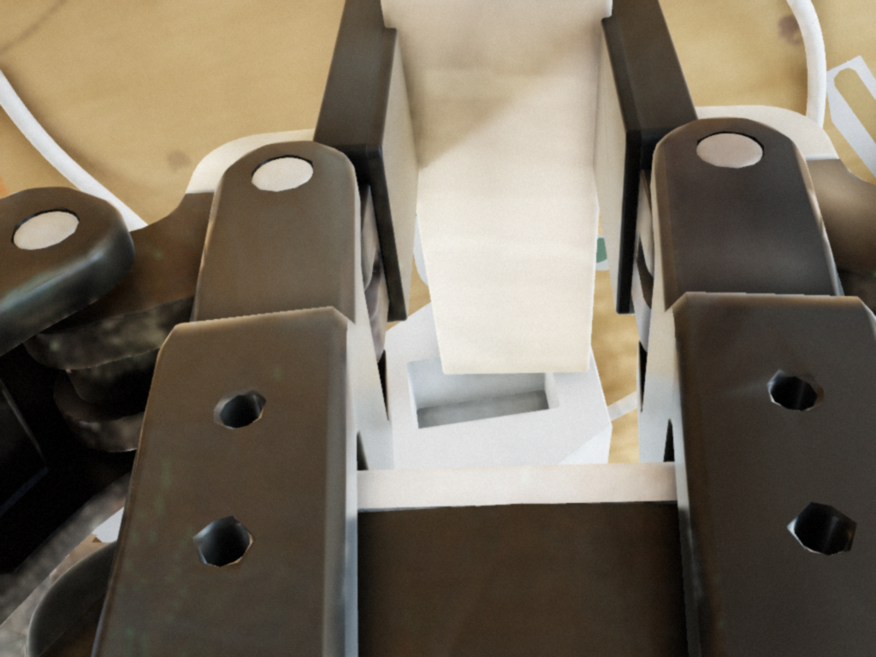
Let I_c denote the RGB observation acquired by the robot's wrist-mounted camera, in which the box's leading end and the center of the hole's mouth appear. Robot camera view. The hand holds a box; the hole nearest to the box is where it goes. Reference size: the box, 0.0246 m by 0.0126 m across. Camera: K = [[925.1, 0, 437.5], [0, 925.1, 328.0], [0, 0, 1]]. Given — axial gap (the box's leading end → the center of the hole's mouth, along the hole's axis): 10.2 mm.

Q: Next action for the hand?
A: Twist the box 9° anticlockwise, as seen from its rear end. Shift the box 6.5 mm to the left and 1.5 mm toward the viewer. Then push it straight in.
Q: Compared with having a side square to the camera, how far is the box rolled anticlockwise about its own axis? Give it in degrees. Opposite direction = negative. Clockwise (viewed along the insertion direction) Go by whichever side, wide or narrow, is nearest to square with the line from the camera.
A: -2
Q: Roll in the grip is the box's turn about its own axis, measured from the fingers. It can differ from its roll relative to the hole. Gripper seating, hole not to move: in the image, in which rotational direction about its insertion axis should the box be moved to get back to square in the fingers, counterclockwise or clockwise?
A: Counterclockwise
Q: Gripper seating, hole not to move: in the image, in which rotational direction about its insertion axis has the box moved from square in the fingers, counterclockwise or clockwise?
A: Clockwise
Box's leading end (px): x=515, y=344
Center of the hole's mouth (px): x=481, y=384
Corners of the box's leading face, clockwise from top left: x=445, y=316, x=585, y=313, x=589, y=373, x=443, y=375
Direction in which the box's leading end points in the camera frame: [0.10, 0.58, 0.81]
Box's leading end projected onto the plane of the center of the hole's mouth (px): x=516, y=375
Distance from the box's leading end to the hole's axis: 6.6 mm
